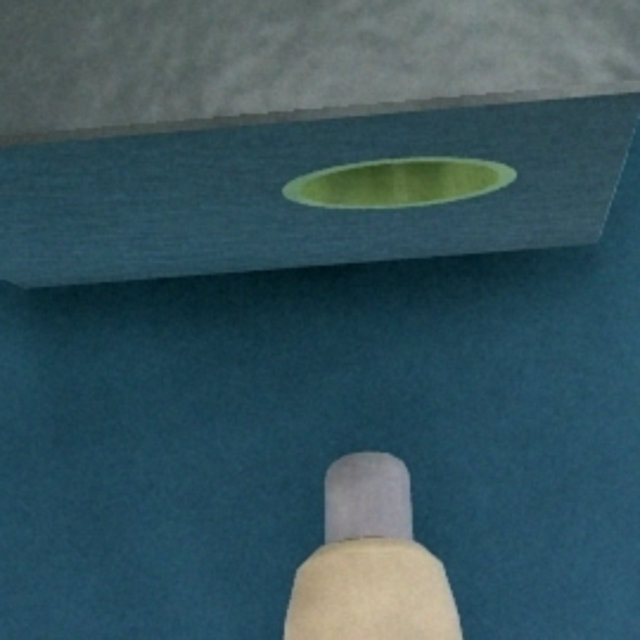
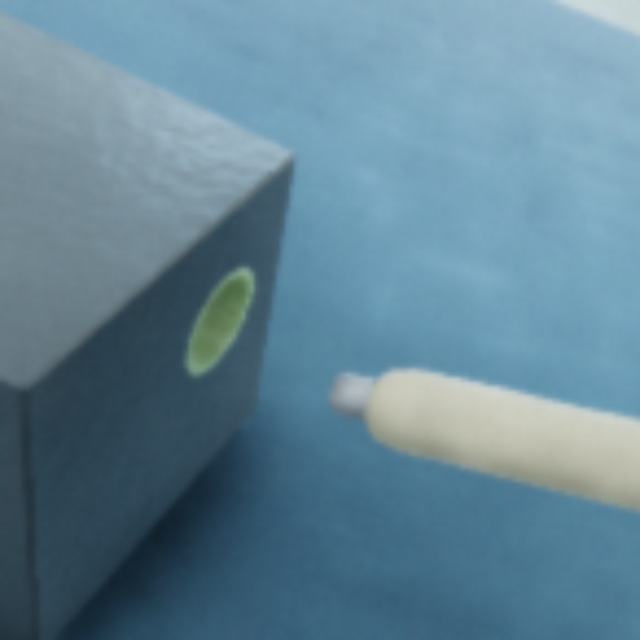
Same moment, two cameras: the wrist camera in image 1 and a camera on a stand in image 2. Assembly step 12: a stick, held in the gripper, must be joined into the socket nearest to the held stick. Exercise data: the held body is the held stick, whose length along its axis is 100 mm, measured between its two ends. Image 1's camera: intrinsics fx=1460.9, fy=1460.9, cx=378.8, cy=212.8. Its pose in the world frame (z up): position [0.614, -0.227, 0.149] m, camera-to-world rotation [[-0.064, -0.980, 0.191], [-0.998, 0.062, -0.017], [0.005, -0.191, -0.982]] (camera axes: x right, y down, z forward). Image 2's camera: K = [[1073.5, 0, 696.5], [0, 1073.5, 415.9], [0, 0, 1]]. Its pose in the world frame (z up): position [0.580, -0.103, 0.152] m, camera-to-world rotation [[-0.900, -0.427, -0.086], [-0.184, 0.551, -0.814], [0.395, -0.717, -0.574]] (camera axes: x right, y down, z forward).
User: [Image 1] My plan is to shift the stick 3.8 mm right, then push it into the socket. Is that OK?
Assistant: No. Tilt the stick's tail end 16.4° away from the camera, pivoting on its leading end. Then make that move, and push it straight in.
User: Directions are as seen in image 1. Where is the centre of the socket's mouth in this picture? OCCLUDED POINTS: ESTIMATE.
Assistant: (399, 185)
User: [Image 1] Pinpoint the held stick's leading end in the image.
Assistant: (366, 458)
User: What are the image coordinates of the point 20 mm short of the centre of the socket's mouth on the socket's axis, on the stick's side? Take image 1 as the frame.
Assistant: (417, 448)
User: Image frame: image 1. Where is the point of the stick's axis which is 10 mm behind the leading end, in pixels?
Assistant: (370, 595)
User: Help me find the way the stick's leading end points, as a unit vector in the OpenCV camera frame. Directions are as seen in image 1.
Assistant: [-0.03, -0.89, 0.46]
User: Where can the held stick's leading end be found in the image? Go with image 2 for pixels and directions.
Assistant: (334, 392)
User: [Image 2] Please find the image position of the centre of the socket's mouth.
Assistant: (221, 321)
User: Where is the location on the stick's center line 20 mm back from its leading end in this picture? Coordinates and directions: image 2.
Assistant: (460, 421)
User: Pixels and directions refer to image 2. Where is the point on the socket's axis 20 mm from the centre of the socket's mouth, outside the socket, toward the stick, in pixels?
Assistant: (343, 377)
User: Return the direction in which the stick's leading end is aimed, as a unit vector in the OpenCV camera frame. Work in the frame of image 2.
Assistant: [-0.97, -0.22, 0.10]
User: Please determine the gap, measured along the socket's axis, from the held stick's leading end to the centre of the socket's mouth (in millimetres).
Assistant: 20.5
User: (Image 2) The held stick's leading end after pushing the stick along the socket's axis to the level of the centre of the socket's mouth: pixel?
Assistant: (207, 333)
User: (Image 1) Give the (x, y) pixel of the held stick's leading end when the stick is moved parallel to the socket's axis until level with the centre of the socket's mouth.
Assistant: (350, 187)
